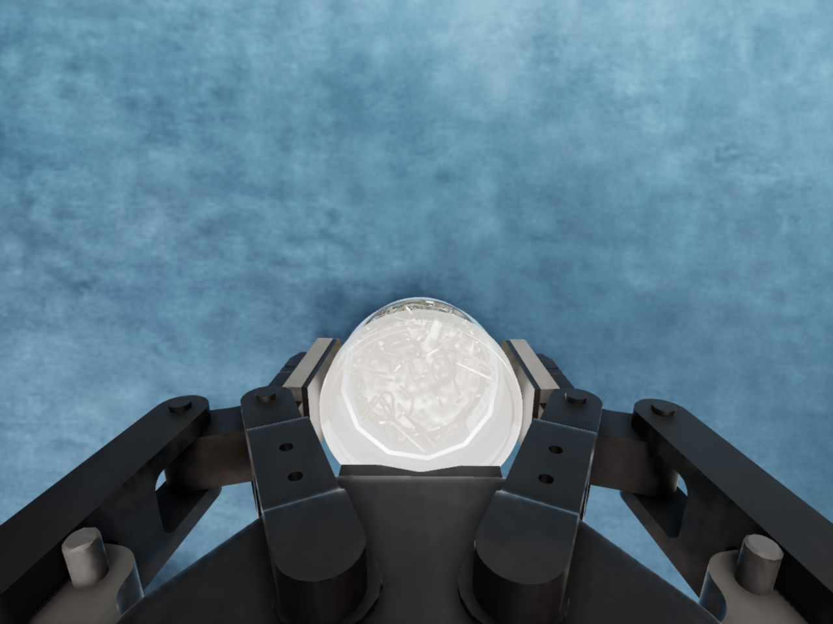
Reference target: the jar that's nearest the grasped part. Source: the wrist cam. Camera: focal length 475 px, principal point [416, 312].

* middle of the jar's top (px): [419, 382]
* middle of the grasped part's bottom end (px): [420, 401]
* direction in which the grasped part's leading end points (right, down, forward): [0.02, -0.31, 0.95]
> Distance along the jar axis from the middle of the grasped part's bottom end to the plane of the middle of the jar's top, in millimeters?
Unclear when looking along the axis: roughly 1 to 17 mm. A look from the side would settle it.
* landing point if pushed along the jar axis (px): [420, 392]
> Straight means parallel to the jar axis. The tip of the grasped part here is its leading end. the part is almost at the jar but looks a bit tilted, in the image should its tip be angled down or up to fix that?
its tip should be angled down.
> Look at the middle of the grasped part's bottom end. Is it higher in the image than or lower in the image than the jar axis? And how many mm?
lower, 3 mm
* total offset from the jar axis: 3 mm
